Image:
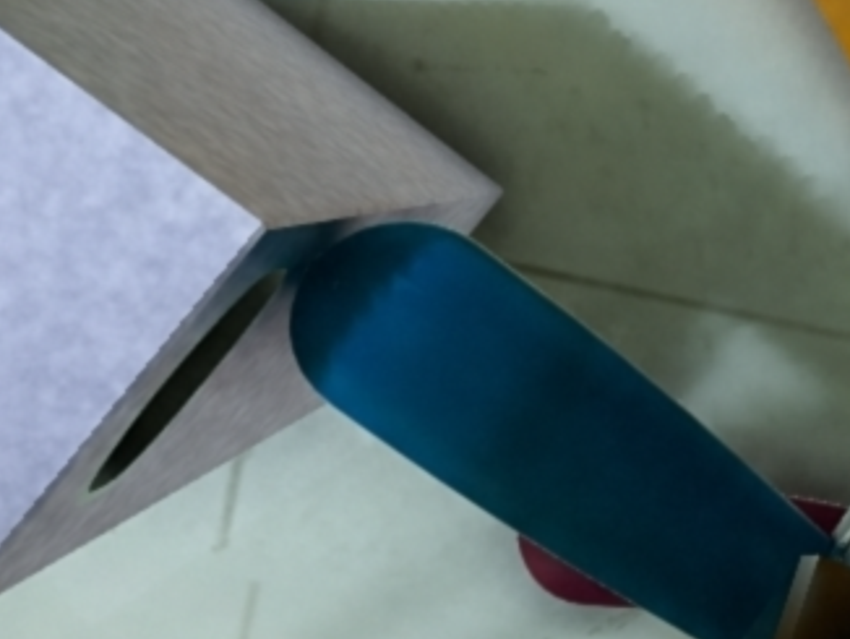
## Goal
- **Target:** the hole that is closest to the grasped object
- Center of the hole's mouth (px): (187, 379)
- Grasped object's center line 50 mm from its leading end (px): (696, 542)
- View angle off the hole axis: 78 degrees
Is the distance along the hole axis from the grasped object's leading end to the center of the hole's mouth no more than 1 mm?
Yes
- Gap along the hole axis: 0.1 mm
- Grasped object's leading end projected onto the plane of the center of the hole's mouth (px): (314, 260)
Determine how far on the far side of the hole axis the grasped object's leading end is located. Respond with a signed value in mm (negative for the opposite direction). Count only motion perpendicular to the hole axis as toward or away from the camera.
4.5
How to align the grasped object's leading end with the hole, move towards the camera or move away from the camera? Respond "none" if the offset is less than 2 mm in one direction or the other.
Towards
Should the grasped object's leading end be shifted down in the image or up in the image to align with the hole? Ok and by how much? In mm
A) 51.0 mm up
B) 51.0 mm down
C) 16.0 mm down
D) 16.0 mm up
C
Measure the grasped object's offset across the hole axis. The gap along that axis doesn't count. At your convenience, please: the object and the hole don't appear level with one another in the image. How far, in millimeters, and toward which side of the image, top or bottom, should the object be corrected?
Toward the bottom, 16.0 mm
